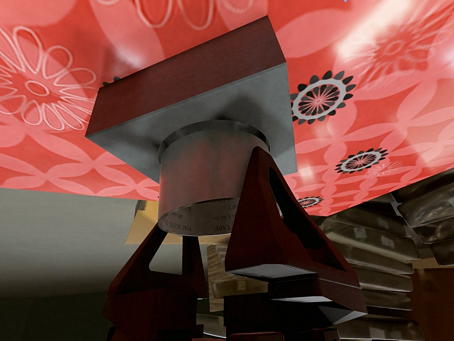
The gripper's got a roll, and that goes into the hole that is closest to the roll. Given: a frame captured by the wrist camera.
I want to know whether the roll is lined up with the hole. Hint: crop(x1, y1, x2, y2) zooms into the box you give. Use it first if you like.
crop(110, 50, 340, 280)
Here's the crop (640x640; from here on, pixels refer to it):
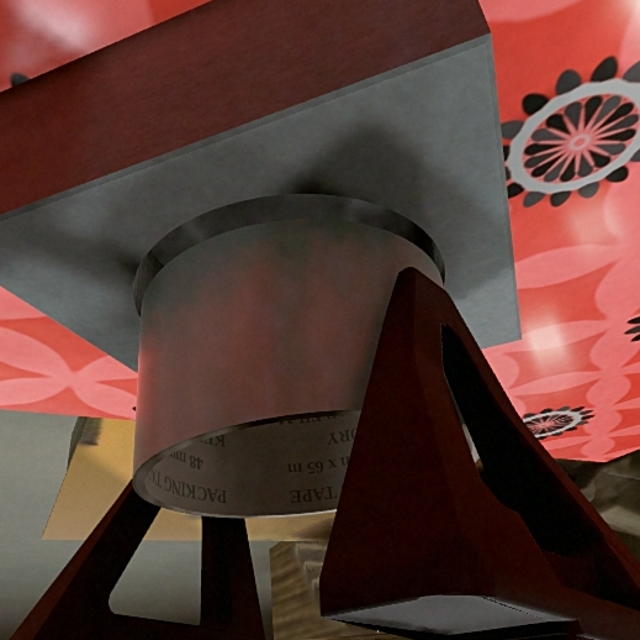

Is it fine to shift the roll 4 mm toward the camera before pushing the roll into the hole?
Yes. It's already straight, so go ahead.

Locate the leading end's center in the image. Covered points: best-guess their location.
x=295, y=318

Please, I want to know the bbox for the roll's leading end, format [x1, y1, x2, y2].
[141, 219, 442, 381]

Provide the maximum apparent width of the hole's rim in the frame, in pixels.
311 px

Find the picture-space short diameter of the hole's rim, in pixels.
175 px

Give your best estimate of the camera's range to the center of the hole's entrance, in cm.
16.0 cm

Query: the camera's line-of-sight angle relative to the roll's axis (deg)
59°

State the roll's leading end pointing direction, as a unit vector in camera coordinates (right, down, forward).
[-0.11, -0.87, 0.49]

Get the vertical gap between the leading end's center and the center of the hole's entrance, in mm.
3 mm

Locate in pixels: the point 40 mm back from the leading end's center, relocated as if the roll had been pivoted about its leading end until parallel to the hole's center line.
x=308, y=456

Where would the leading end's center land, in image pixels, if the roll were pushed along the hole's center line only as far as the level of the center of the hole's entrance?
x=295, y=309
